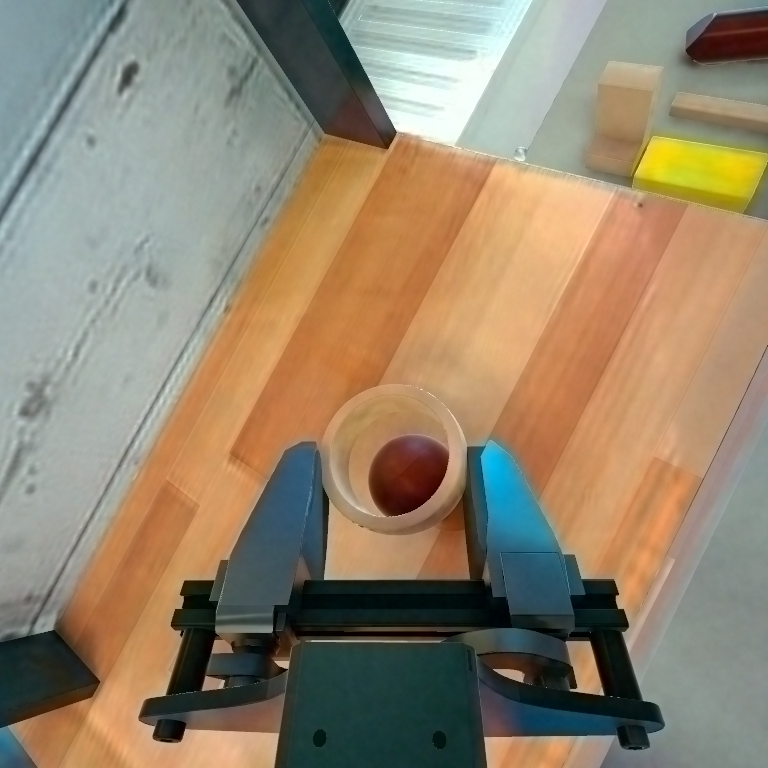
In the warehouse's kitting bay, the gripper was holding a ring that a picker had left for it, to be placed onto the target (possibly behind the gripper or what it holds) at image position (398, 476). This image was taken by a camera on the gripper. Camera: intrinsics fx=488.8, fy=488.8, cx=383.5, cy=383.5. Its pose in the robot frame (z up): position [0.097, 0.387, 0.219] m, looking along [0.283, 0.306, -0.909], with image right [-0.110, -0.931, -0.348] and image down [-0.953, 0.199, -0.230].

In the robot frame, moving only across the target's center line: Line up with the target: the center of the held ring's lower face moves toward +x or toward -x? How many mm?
-x, 3.1 mm

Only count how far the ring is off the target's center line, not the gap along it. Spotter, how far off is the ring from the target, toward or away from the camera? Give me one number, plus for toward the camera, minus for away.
+1.4 mm

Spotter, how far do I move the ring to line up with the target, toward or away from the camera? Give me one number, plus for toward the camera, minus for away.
-1.4 mm

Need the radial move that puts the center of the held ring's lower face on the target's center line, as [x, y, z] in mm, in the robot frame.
[-3.1, 2.6, 0.0]

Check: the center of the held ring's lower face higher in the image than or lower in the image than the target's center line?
higher

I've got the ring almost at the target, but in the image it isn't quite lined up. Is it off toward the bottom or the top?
top

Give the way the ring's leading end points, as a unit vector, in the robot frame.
[-0.11, 0.09, -0.99]

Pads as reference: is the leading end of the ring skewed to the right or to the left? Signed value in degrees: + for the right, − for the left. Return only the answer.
13

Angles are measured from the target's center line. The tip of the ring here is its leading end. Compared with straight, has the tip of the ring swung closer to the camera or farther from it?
farther

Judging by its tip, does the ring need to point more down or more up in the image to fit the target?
up

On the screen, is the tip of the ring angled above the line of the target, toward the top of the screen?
No

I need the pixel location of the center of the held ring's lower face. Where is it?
(401, 464)

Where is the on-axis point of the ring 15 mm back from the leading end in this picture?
(388, 453)

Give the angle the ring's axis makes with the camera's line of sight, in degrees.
18°

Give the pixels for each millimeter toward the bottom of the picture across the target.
3.3

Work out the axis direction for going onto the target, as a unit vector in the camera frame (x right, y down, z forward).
[0.35, 0.23, 0.91]

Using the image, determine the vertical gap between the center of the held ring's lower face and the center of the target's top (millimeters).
3.8 mm

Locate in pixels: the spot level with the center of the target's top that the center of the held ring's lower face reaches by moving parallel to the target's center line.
(405, 465)

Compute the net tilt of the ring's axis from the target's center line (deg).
8°
